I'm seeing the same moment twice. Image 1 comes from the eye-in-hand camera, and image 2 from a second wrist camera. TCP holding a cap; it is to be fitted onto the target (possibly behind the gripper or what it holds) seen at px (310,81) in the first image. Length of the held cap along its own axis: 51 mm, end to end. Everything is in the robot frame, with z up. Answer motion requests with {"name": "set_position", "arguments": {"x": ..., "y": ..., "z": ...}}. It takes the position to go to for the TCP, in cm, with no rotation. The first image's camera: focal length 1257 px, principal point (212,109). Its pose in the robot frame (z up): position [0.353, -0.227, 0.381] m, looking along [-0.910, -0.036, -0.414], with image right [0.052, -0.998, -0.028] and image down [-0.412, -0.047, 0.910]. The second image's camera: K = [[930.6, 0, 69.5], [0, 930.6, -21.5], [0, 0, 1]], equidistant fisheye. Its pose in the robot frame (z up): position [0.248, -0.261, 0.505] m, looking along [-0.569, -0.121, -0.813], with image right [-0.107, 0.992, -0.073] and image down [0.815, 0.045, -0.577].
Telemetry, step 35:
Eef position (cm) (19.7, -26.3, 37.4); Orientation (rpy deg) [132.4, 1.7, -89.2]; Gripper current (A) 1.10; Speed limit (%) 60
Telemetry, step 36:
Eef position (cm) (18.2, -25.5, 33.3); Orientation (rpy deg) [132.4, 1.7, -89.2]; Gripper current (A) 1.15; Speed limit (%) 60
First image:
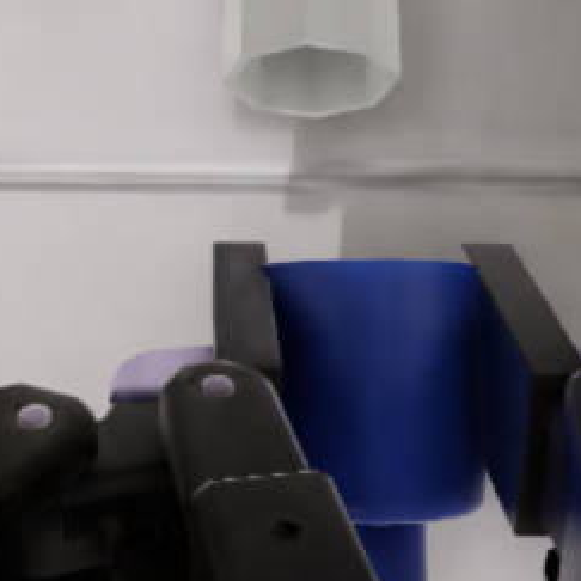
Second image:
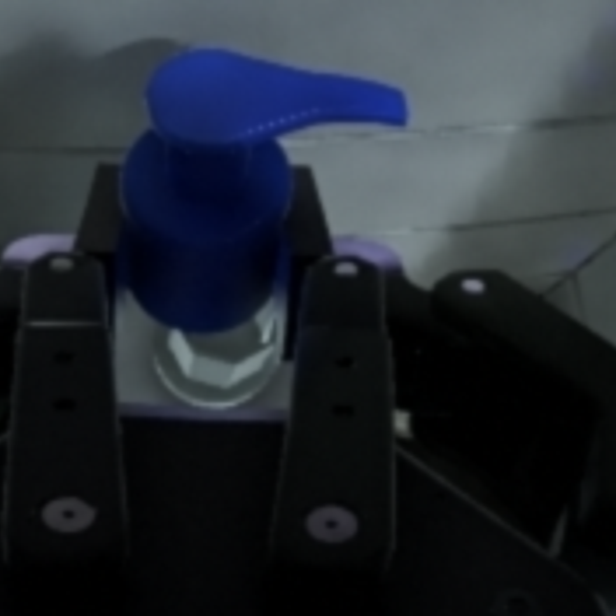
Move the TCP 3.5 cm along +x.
{"name": "set_position", "arguments": {"x": 21.7, "y": -25.5, "z": 33.3}}
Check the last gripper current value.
1.15 A
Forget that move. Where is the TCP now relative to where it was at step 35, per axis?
(-1.5, 0.8, -4.1)
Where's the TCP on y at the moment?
-25.5
